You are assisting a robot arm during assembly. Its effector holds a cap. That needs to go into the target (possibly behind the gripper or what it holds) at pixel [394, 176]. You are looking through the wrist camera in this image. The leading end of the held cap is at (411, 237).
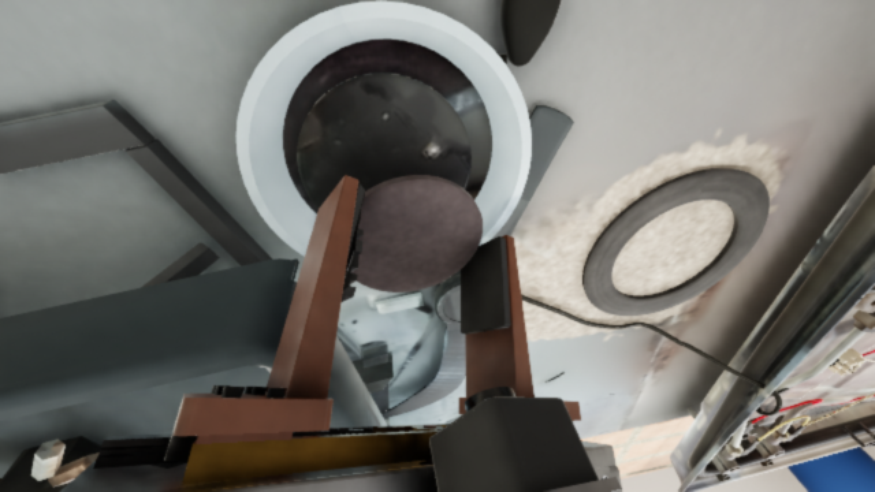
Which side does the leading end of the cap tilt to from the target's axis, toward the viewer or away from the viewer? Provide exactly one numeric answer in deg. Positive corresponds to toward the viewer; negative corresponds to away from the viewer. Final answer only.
6
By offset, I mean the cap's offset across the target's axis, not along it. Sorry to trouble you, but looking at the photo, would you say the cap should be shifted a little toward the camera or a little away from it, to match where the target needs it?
toward
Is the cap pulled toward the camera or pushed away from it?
pushed
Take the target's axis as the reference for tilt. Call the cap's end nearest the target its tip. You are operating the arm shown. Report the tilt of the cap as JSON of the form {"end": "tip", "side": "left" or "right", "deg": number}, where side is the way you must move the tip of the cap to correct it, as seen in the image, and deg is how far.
{"end": "tip", "side": "right", "deg": 5}
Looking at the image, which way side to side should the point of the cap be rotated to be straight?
Right
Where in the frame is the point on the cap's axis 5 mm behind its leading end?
(413, 245)
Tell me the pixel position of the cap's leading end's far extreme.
(416, 283)
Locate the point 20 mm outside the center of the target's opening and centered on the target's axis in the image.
(397, 201)
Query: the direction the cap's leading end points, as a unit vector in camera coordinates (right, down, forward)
[-0.25, -0.67, 0.70]
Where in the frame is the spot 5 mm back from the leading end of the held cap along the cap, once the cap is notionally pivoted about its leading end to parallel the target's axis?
(412, 244)
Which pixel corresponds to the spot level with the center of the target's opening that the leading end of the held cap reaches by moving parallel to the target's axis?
(408, 218)
